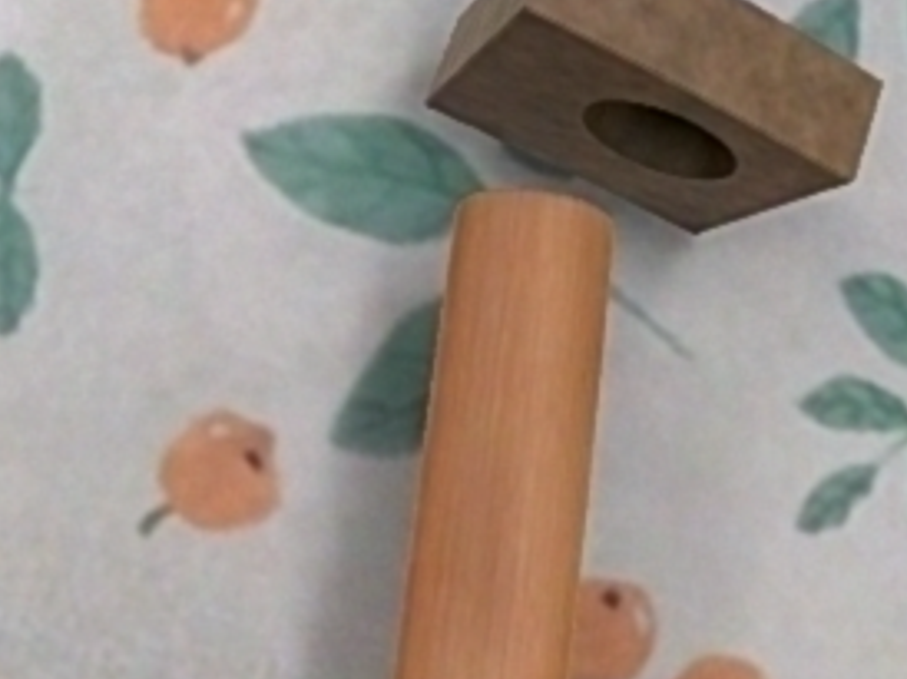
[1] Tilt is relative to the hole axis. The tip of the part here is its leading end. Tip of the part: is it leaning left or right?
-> Left.
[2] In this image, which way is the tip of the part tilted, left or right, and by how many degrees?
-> Left, 13 degrees
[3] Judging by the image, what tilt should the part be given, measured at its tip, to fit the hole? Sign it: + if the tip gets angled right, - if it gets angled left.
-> 13°
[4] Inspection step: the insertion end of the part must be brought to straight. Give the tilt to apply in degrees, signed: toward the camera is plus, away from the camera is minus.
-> 2°
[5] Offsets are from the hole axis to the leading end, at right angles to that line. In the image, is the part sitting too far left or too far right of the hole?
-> Left
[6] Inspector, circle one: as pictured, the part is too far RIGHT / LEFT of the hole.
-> Left
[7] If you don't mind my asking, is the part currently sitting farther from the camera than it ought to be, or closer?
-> farther
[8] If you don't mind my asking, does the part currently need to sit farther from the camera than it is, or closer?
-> closer
